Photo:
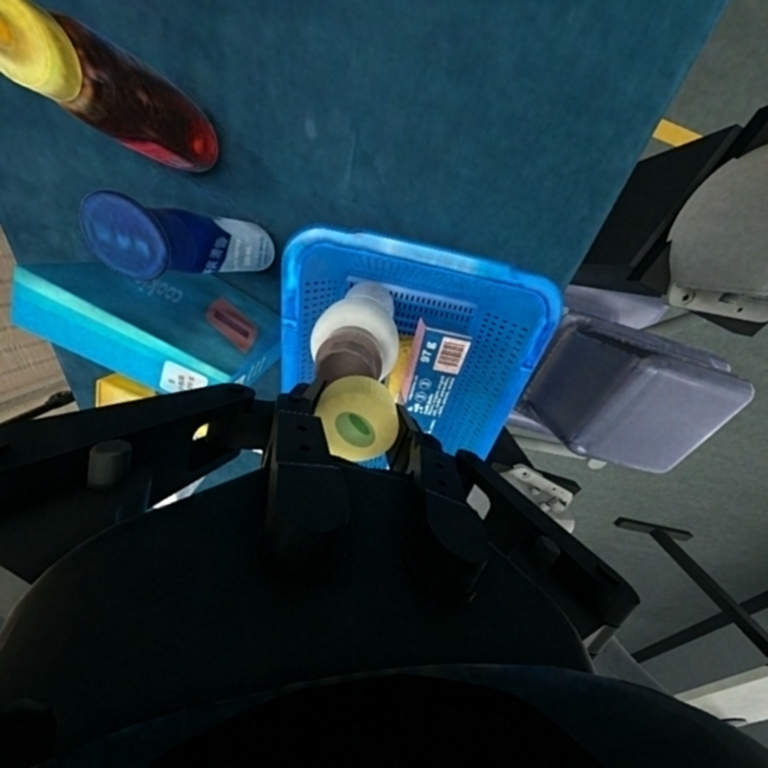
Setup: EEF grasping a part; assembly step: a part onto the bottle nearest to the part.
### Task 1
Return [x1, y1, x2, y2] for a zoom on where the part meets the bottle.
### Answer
[280, 320, 420, 460]
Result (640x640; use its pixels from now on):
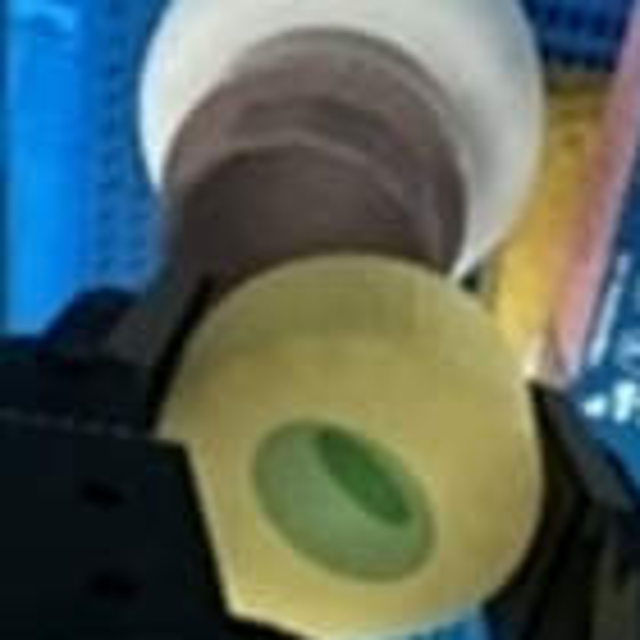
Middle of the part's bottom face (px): (355, 407)
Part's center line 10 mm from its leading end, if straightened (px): (345, 459)
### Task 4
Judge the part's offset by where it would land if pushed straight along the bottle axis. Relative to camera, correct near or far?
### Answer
Near
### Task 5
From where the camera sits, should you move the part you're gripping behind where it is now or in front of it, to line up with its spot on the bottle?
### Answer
In front
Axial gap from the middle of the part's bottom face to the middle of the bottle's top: 15.4 mm
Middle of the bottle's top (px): (296, 263)
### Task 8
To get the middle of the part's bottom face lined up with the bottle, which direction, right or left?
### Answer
Left
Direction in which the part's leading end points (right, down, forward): [-0.04, -0.46, 0.89]
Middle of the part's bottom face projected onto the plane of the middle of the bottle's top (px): (368, 340)
